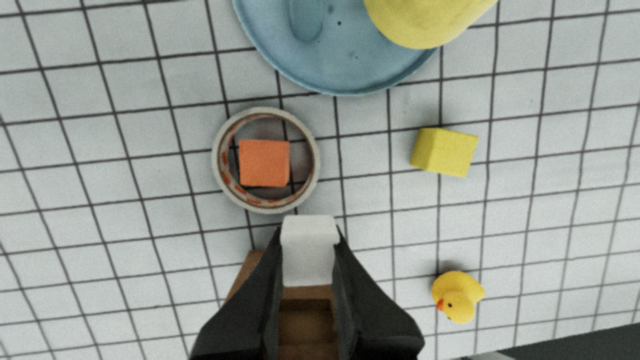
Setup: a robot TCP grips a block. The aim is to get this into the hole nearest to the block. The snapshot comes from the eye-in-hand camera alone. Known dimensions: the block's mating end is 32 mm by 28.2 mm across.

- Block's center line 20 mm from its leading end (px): (309, 242)
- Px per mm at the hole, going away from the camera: 1.3
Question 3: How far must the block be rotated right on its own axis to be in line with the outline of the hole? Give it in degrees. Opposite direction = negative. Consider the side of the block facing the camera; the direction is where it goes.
-1
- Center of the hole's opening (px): (304, 318)
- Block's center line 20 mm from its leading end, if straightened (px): (309, 241)
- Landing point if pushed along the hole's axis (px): (309, 311)
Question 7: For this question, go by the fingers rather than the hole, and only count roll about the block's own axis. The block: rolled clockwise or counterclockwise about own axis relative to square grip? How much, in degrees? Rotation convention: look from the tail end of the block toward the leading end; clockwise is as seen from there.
1° counterclockwise
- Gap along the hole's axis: 30.5 mm
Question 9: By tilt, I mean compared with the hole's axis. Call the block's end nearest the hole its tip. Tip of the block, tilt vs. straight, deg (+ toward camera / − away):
-4°
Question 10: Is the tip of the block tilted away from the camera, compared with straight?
Yes
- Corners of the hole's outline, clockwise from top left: (277, 299), (330, 297), (337, 343), (269, 345)
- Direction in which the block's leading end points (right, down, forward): [-0.01, 0.96, 0.28]
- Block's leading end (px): (309, 270)
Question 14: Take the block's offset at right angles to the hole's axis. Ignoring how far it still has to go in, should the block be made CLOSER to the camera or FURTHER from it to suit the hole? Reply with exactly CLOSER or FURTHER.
CLOSER
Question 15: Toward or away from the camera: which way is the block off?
Away from the camera
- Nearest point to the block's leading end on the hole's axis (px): (304, 276)
